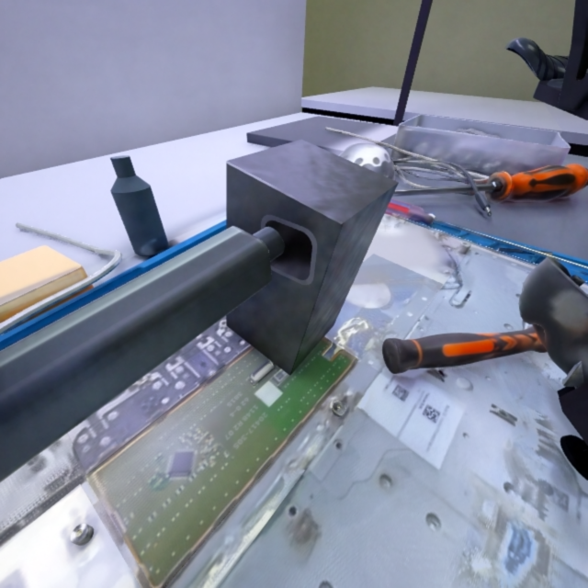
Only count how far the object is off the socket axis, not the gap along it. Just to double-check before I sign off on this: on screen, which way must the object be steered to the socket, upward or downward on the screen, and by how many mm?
Downward, 5 mm
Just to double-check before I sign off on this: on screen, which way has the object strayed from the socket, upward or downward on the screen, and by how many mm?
Upward, 5 mm
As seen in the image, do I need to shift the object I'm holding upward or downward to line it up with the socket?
downward
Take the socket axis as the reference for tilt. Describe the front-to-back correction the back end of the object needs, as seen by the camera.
Leaning toward the camera
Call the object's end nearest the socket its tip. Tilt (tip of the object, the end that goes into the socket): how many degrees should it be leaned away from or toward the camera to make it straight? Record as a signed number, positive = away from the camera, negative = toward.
8°
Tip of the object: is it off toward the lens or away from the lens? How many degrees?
Toward the lens, 8°
